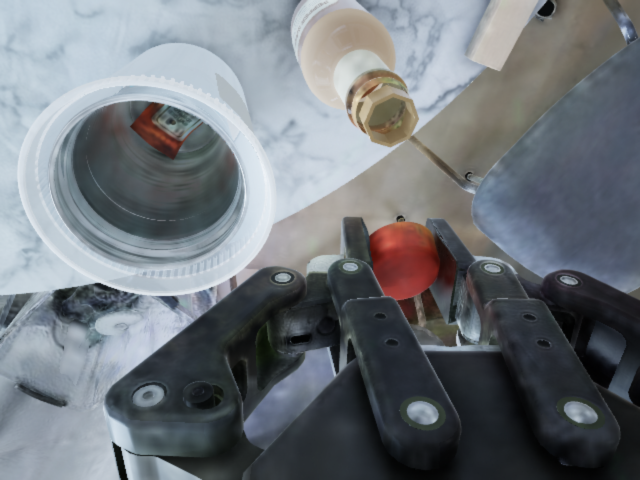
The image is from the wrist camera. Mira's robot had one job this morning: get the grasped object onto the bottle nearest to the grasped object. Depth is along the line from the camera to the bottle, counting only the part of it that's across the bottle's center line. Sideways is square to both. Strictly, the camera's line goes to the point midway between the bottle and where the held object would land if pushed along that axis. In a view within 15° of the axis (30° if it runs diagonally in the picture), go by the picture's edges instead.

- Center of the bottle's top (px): (391,121)
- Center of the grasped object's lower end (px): (397,249)
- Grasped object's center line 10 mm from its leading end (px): (402,268)
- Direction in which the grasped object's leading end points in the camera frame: [-0.05, -0.62, 0.78]
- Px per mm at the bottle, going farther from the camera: 2.4
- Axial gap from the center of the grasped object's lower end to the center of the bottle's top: 38.4 mm
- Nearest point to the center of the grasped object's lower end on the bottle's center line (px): (424,165)
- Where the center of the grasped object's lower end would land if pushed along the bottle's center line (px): (372,195)
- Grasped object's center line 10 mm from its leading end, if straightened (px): (405,267)
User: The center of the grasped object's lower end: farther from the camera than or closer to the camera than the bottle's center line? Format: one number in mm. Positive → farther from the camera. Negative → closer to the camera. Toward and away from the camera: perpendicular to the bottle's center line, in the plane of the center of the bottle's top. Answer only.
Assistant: 24.3
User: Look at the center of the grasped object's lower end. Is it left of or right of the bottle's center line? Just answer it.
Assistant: Left
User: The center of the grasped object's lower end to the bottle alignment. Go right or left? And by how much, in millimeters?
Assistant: 20.8 mm right
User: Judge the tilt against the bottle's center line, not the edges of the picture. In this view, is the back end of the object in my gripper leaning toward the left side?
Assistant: Yes
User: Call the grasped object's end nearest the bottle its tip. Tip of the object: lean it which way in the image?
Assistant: Left
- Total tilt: 6°
